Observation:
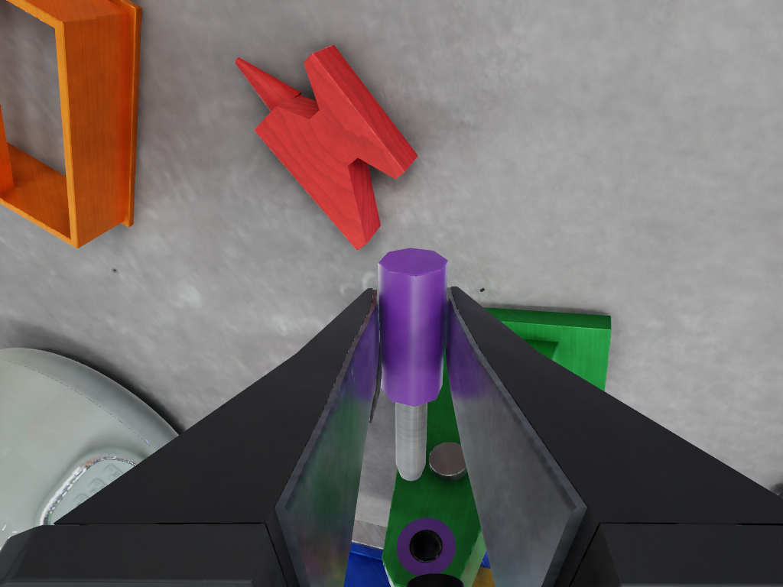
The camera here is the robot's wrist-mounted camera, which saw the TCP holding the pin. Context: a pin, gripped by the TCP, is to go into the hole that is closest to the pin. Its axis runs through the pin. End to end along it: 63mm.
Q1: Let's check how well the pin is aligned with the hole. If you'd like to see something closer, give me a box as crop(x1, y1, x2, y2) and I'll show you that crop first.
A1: crop(250, 357, 480, 587)
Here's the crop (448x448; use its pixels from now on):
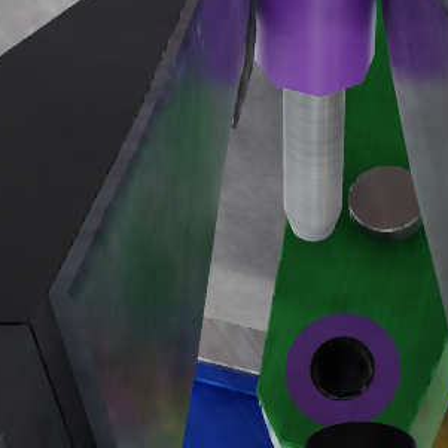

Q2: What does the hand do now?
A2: Swing the pin's tail end 10 degrees left and 4 degrees closer to the camera, pivoting on its leading end. Move the pin 0.7 mm left and 2.6 mm closer to the camera. Then guide it straight in.
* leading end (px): [312, 225]
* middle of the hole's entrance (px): [342, 368]
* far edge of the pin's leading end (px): [307, 208]
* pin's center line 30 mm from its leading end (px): [314, 53]
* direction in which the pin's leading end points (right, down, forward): [0.01, 0.89, 0.45]
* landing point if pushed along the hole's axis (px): [343, 350]
